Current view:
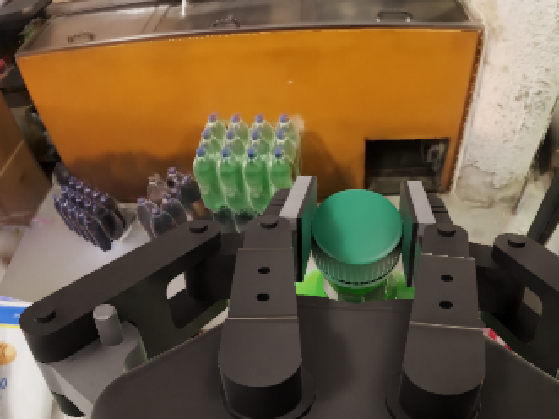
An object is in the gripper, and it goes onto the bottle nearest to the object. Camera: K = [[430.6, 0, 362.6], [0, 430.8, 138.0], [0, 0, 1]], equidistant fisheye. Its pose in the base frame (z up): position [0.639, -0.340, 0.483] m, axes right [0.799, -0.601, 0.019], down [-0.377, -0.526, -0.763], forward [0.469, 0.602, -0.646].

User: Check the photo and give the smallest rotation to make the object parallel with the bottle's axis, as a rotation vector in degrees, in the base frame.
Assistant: [-4, 2, 0]

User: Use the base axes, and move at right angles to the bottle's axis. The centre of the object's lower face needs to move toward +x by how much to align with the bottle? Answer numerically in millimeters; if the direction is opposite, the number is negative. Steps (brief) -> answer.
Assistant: Move to the right ≈ 0.3 mm, along [0.80, -0.60, 0.00]
Move away from the viewer ≈ -0.4 mm, along [0.60, 0.80, 0.00]
x: 0.3 × 0.8 + -0.4 × 0.6 = 0.0 mm
So: 0.0

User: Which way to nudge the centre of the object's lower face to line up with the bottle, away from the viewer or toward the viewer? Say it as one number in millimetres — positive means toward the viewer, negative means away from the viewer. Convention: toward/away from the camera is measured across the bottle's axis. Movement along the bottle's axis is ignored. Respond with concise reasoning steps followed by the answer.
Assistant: Leading end at x=356, y=248, bottle at x=356, y=268
Gap along the axis ≈ 12.9 mm
Pushed straight on, it lands at x=356, y=268
Its miss has a component of 0.9 px away from the viewer
Scale that way ≈ 2.2 px/mm
Offset = 0.9 / 2.2 = 0.4 mm
So: +0.4

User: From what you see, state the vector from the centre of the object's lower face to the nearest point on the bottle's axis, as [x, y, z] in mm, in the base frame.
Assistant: [0.0, -0.5, 0.0]

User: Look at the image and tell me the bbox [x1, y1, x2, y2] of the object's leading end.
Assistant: [312, 213, 400, 288]

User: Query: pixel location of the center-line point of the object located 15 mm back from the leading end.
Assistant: x=357, y=225

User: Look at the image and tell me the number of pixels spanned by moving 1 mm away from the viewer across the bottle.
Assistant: 2.2

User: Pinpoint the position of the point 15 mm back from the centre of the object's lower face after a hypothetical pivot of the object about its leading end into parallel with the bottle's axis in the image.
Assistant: x=356, y=222

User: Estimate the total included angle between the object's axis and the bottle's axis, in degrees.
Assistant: 4°
